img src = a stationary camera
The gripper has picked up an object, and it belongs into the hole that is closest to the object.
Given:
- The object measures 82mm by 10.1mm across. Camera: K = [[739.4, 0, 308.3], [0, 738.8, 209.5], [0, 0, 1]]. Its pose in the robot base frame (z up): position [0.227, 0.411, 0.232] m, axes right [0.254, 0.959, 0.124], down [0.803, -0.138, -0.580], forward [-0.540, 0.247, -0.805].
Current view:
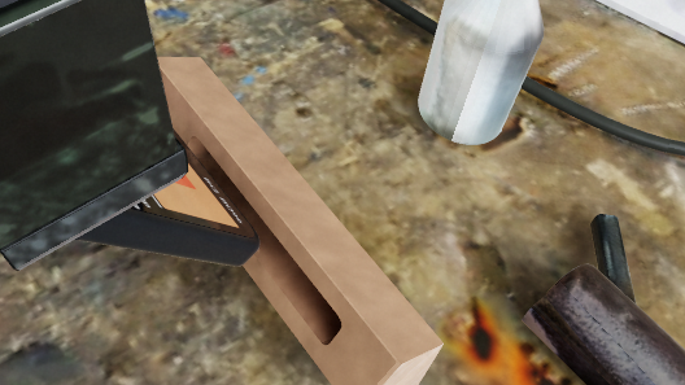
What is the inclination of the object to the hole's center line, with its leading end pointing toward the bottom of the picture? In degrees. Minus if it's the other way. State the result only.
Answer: 14
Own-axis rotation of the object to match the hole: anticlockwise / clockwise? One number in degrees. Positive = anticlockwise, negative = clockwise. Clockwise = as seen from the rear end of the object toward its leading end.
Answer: 0
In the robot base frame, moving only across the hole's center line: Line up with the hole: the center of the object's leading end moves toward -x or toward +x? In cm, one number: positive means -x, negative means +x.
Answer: -2.90
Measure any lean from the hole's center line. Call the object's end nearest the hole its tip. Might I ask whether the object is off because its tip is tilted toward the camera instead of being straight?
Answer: No
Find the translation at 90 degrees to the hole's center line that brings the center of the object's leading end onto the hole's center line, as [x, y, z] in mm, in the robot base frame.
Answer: [29.0, 12.1, 1.8]
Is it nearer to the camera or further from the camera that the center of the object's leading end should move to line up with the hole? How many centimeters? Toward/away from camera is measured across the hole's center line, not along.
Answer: Nearer, 2.15 cm
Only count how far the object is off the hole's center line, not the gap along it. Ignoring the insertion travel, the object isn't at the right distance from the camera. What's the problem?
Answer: It's too far from the camera.
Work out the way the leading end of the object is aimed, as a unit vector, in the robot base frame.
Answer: [-0.25, 0.60, -0.76]
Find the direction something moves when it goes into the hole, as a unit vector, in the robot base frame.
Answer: [-0.33, 0.84, -0.42]
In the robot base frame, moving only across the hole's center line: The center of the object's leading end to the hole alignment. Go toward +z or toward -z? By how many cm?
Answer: +z, 0.18 cm
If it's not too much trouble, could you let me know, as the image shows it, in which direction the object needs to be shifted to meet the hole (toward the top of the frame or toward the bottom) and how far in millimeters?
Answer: Toward the bottom of the frame, 23.0 mm
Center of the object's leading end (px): [192, 171]
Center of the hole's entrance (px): [255, 233]
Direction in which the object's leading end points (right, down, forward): [0.42, 0.15, 0.89]
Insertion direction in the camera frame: [0.67, -0.13, 0.73]
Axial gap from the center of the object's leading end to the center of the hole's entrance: 0.37 cm
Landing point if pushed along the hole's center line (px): [200, 170]
